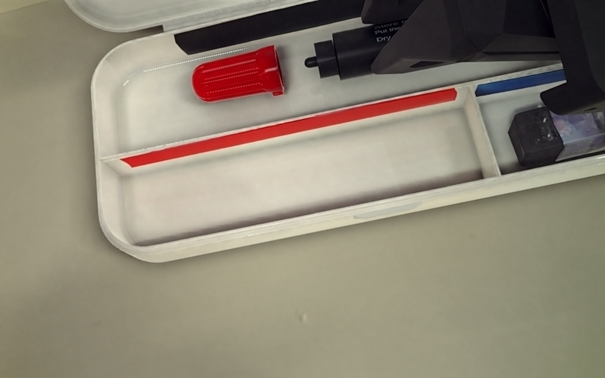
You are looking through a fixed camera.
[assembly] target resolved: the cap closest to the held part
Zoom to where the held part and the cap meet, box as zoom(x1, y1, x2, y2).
zoom(230, 0, 380, 150)
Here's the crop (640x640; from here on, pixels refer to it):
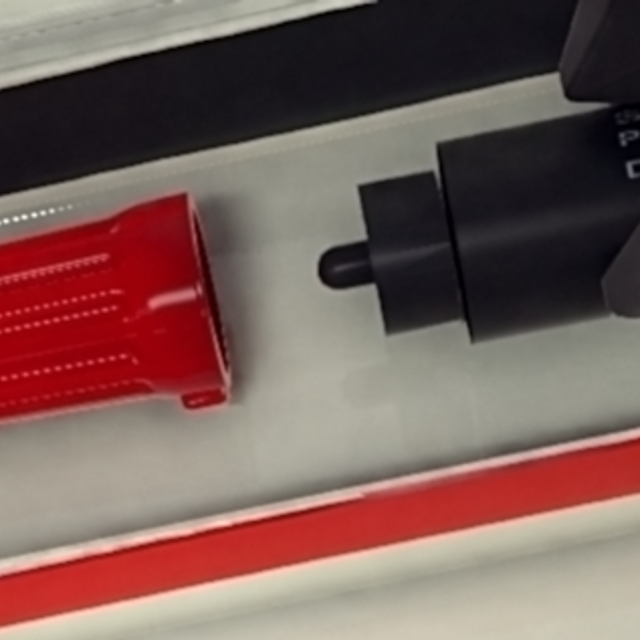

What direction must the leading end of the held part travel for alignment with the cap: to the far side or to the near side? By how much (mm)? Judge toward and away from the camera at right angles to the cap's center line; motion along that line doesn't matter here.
Hard to tell from this view: somewhere between 6.0 mm to the near side and 8.0 mm to the far side. A closer look or another angle would help.

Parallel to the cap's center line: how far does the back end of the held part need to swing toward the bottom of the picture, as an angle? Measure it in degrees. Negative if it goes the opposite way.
0

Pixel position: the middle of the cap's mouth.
(210, 292)

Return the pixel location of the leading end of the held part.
(316, 272)

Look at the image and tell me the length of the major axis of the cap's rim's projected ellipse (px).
169 px

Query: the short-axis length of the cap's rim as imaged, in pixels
10 px

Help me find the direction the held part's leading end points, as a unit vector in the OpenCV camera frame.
[-0.98, 0.18, 0.06]

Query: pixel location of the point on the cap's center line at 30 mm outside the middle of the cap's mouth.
(538, 224)

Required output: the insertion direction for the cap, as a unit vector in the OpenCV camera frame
[-0.98, 0.19, 0.06]

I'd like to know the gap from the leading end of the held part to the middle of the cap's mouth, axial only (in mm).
9.7 mm

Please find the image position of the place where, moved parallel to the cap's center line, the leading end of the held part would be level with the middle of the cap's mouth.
(209, 294)

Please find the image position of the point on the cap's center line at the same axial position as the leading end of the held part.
(315, 270)

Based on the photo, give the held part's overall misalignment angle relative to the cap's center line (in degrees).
0°
